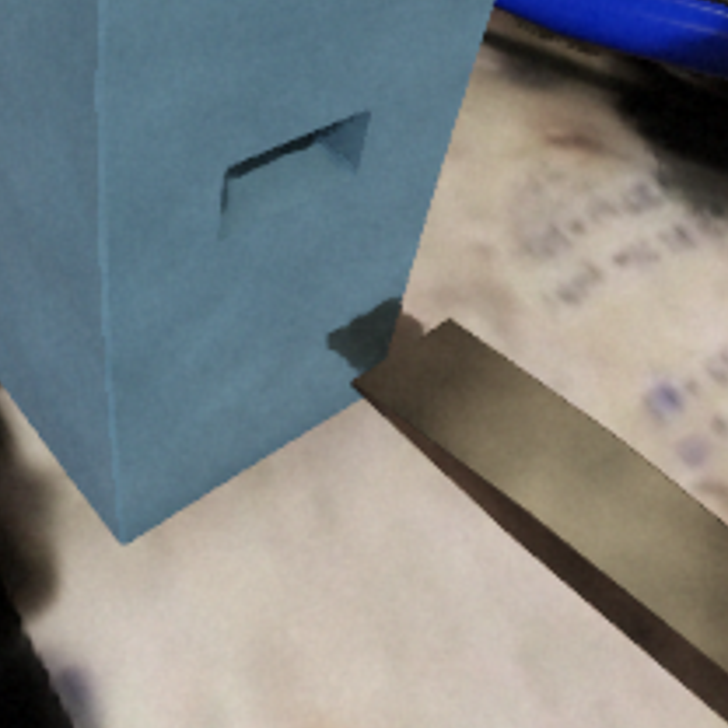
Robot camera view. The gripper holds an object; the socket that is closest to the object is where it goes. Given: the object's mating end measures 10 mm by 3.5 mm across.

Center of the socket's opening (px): (294, 173)
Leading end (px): (401, 350)
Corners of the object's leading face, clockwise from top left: (351, 379), (450, 316), (448, 324), (351, 387)
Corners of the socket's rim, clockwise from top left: (224, 169), (372, 107), (356, 177), (217, 241)
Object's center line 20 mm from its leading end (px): (610, 523)
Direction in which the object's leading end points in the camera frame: [-0.73, -0.63, 0.26]
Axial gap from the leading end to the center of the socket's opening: 18.0 mm
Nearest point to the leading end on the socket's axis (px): (441, 318)
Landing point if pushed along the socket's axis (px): (256, 202)
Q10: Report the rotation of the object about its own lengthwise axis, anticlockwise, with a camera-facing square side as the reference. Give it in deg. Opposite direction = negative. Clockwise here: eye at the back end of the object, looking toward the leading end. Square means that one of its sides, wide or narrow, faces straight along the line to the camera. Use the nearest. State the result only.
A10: -36
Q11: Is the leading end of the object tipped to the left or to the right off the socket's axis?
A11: Left
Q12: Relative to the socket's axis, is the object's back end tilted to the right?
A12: Yes
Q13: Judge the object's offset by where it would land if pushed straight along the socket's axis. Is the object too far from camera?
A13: No
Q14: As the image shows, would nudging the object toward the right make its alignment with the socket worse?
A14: No
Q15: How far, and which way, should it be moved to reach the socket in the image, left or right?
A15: 3.8 mm right
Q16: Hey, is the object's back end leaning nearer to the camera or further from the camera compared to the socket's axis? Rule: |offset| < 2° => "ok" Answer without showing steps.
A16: Nearer
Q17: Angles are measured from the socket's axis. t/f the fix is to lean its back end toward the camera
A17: false
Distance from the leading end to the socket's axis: 3.9 mm
